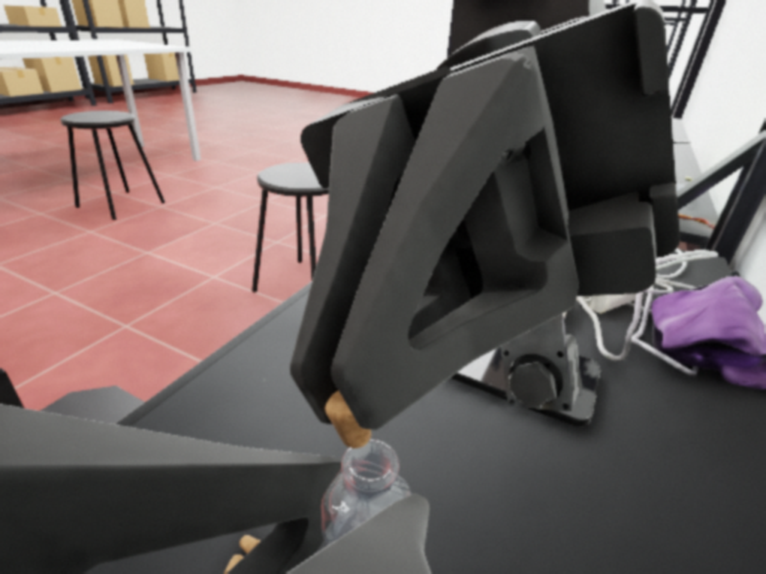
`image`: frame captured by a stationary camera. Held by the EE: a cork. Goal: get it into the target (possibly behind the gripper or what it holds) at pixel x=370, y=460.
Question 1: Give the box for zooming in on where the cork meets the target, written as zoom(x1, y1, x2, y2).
zoom(270, 370, 420, 520)
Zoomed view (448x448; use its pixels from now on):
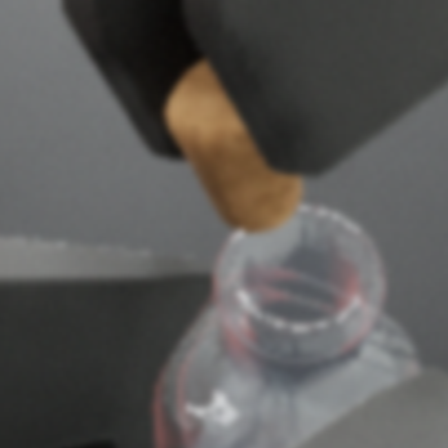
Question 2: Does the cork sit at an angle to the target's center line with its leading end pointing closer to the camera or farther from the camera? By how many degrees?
closer, 3°
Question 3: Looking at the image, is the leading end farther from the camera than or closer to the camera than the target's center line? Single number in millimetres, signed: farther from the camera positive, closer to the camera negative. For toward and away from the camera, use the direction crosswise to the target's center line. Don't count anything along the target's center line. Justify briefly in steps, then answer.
Leading end at (260, 206), target at (301, 268)
Gap along the axis ≈ 1.1 mm
Pushed straight in, it lands at (260, 218)
Its miss has a component of 48.7 px farther from the camera
Scale that way ≈ 13.68 px/mm
Offset = 48.7 / 13.68 = 3.6 mm
=> 3.6
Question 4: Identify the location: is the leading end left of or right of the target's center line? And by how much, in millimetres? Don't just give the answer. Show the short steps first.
Leading end at (260, 206), target at (301, 268)
Gap along the axis ≈ 1.1 mm
Pushed straight in, it lands at (260, 218)
Its miss has a component of 42.9 px left
Scale that way ≈ 16.18 px/mm
Offset = 42.9 / 16.18 = 2.7 mm
=> left, 2.7 mm
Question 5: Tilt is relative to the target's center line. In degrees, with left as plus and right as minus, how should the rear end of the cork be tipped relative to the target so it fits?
-12°
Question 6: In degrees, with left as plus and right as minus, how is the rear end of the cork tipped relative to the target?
+12°
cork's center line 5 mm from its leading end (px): (245, 146)
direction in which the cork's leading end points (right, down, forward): [0.16, 0.87, 0.46]
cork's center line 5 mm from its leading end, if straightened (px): (262, 149)
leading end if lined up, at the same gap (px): (301, 256)
